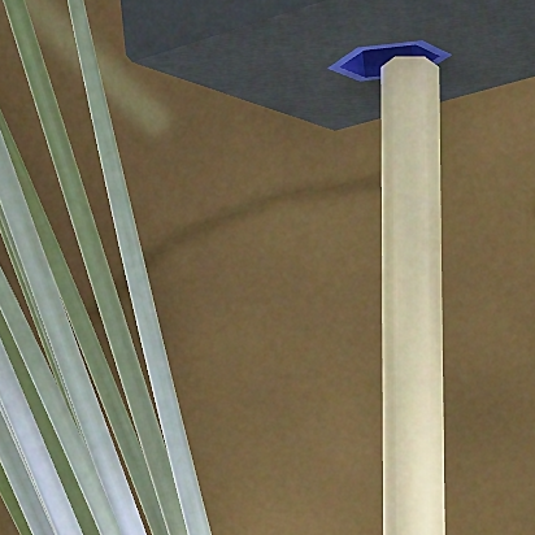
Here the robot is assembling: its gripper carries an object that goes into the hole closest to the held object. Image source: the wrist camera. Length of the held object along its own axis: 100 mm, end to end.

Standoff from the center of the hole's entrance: 1 mm
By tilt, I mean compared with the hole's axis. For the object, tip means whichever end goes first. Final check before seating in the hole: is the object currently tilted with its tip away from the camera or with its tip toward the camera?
It is tilted with its tip 6° away from the camera.
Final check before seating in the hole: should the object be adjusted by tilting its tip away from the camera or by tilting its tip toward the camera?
It should be adjusted by tilting its tip 6° toward the camera.
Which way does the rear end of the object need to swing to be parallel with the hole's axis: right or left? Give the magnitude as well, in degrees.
Right, 6°
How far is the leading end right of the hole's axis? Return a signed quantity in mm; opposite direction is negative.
2
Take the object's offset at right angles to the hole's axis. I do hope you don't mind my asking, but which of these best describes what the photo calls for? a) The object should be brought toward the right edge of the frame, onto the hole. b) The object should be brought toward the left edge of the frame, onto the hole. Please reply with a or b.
b
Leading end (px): [410, 67]
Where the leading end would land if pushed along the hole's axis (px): [409, 60]
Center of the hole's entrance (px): [389, 61]
